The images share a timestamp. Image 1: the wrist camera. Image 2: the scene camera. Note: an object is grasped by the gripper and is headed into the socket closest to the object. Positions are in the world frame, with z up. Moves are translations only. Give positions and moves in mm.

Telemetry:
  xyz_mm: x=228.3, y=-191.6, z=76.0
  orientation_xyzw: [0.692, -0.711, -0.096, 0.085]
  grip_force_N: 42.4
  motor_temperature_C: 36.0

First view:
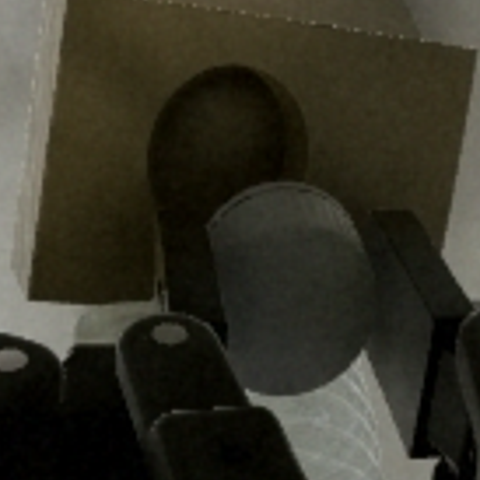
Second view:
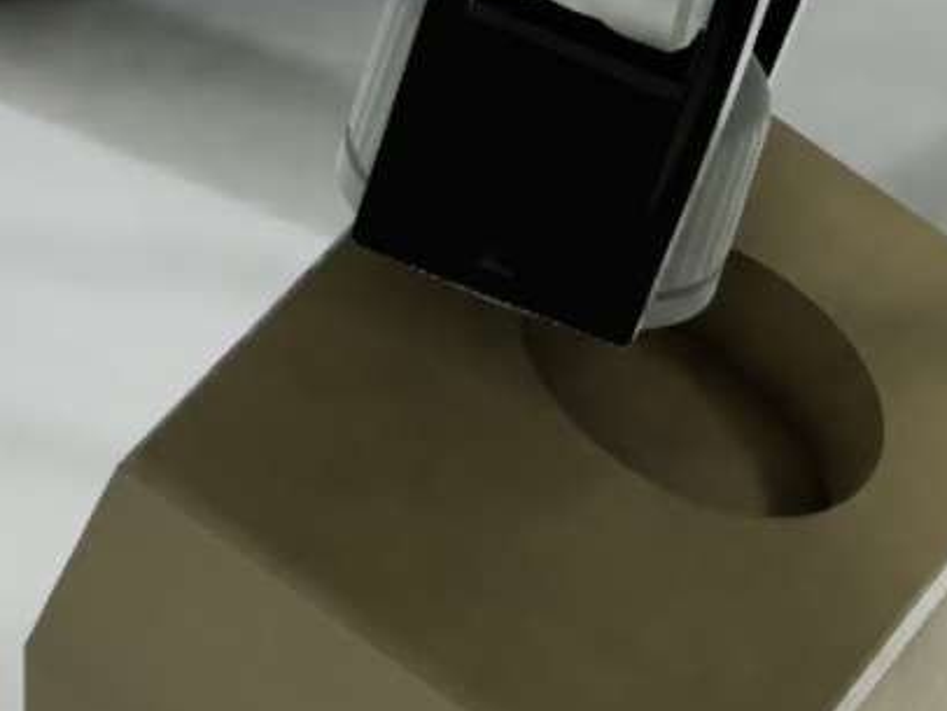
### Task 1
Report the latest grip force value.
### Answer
42.4 N

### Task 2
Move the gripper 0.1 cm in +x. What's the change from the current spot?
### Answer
x=1.0, y=0.0, z=0.0
